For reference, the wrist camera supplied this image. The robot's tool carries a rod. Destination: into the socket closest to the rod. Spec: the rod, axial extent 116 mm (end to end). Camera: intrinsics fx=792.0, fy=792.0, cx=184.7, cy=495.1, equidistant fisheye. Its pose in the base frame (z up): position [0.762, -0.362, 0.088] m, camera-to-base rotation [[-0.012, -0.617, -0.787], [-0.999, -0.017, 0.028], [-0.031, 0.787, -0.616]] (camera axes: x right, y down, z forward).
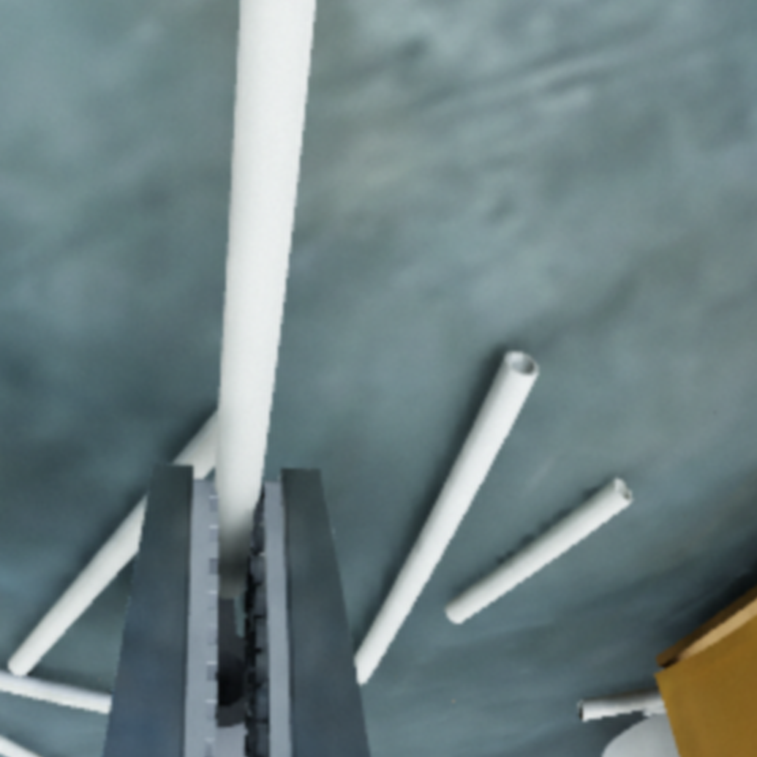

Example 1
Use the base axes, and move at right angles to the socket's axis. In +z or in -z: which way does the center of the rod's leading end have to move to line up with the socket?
+z
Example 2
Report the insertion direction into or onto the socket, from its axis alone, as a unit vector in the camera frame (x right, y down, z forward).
[0.01, 0.62, 0.79]
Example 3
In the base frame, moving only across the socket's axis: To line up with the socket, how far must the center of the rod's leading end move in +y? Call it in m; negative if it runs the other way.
0.000
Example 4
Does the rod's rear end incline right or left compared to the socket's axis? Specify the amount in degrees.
1.3 degrees right
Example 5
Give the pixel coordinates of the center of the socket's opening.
(220, 678)
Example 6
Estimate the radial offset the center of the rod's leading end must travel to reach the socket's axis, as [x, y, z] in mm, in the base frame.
[0.0, 0.4, 3.5]
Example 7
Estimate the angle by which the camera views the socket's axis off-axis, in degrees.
24.9
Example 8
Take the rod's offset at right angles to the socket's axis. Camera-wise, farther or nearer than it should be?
Farther
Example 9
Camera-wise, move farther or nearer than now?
Nearer
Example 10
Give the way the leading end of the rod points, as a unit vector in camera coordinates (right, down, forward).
[-0.01, 0.62, 0.78]
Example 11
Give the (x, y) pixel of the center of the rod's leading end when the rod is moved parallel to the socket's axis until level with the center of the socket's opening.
(222, 659)
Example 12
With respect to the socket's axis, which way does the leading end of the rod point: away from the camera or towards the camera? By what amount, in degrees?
0.6 degrees towards
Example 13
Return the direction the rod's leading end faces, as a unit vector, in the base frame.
[-1.00, 0.02, 0.01]
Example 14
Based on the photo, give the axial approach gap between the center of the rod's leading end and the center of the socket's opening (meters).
0.024
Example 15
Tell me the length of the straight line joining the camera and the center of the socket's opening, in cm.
12.8 cm
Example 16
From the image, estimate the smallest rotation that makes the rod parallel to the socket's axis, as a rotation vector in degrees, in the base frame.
[0, -1, 1]
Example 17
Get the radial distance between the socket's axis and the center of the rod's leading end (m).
0.004
